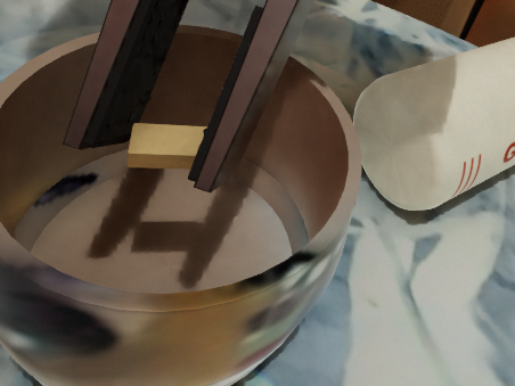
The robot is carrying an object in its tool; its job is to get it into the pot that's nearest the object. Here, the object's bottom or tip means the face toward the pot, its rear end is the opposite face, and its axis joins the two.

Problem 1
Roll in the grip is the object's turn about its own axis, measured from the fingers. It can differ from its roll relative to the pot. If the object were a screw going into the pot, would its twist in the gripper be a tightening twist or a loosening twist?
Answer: It would be a loosening twist of 22 degrees.
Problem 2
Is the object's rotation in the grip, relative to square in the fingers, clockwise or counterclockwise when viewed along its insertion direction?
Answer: Counterclockwise
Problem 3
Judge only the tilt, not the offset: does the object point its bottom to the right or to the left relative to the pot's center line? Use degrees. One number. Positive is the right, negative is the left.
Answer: 1
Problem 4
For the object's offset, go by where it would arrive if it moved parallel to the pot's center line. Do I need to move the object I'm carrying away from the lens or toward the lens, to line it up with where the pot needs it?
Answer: I need to move it away from the lens.
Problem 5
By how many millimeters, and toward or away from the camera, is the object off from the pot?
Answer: 6.5 mm toward the camera.
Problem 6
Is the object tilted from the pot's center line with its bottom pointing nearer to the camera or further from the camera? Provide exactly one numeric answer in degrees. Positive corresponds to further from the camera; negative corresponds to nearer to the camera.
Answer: 0
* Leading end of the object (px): (171, 153)
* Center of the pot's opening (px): (188, 137)
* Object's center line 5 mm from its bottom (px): (172, 141)
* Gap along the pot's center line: 0.7 mm
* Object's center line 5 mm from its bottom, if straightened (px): (172, 141)
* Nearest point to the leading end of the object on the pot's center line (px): (188, 136)
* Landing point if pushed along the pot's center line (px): (171, 155)
